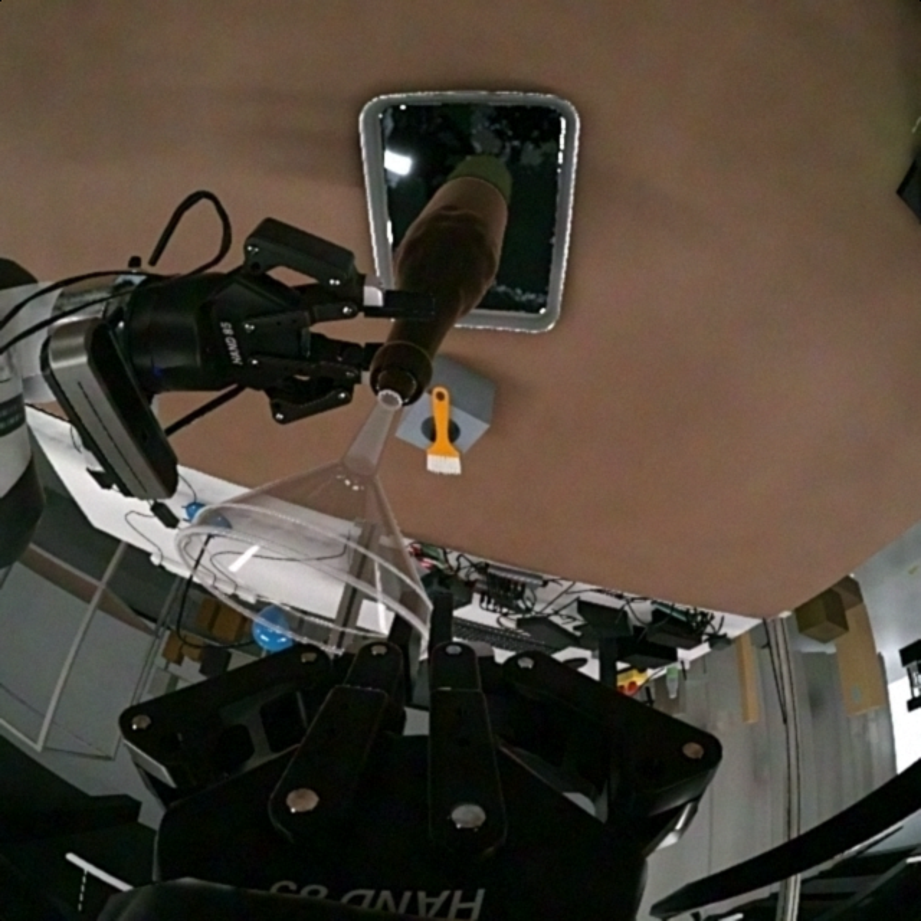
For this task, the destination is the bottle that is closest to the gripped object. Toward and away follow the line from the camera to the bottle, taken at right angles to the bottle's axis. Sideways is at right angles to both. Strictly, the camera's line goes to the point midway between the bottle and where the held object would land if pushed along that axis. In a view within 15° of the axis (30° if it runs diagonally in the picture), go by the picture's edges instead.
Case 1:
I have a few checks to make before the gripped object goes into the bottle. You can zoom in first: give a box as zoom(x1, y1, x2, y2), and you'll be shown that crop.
zoom(320, 360, 470, 510)
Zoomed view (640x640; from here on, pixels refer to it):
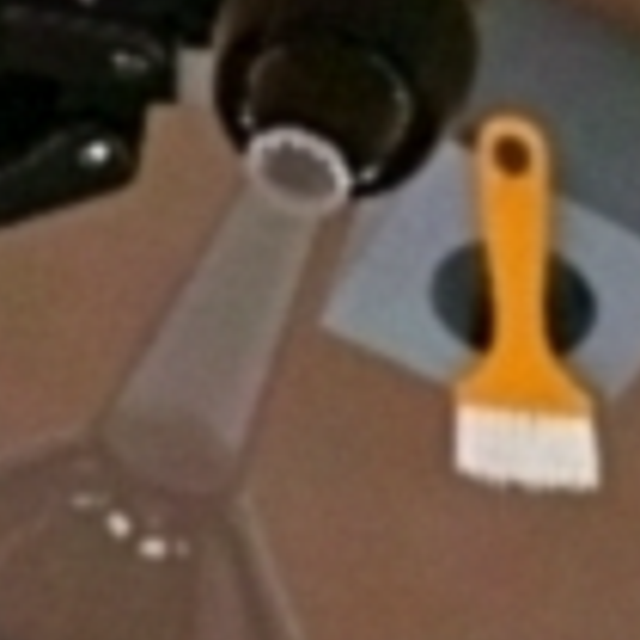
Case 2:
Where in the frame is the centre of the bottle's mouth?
(323, 113)
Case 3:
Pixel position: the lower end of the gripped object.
(299, 168)
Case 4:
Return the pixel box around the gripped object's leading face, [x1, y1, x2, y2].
[248, 126, 350, 209]
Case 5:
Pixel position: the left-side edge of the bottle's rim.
(245, 83)
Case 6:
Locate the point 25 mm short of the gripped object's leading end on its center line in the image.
(226, 322)
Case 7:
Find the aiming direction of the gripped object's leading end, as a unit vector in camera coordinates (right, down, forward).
[0.21, -0.74, 0.64]
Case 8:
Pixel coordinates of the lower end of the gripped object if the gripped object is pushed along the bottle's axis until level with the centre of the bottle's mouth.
(326, 99)
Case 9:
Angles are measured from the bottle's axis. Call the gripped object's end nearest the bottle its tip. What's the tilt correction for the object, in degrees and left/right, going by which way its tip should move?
4° left
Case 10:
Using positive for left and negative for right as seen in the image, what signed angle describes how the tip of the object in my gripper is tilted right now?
-4°
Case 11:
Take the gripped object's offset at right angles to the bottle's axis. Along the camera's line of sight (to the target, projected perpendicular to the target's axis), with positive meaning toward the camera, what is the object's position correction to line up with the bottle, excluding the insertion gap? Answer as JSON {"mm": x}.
{"mm": -2}
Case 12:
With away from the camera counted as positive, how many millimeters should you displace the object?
2 mm
